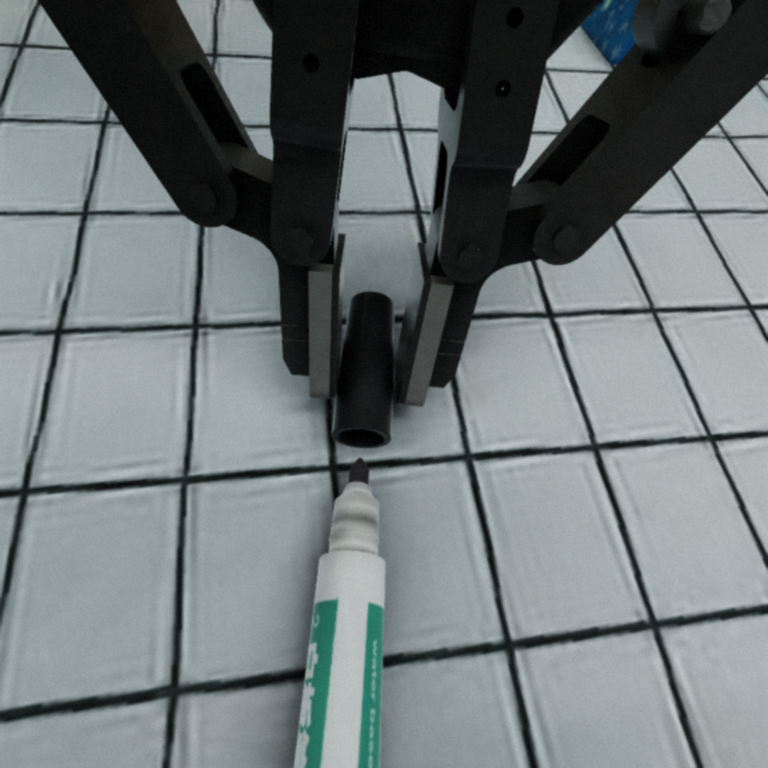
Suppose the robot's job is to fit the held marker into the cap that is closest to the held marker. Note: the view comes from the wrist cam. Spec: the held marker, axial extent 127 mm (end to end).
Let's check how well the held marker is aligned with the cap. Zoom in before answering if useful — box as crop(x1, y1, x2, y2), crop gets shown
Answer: crop(230, 370, 430, 570)
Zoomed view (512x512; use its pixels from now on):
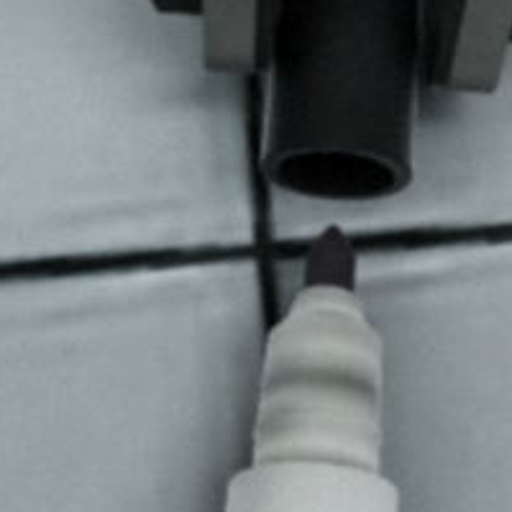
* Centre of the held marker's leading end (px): [333, 227]
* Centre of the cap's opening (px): [336, 174]
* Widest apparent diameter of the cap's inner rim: 118 px
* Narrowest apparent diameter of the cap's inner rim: 43 px
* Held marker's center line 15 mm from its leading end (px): [322, 369]
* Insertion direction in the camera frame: [0.05, -0.88, 0.47]
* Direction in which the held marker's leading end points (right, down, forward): [0.04, -0.79, 0.61]
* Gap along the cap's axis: 6 mm
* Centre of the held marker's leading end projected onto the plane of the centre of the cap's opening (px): [337, 176]
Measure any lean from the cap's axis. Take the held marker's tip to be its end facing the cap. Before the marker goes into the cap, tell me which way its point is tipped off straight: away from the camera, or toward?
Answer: Away
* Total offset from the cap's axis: 0 mm
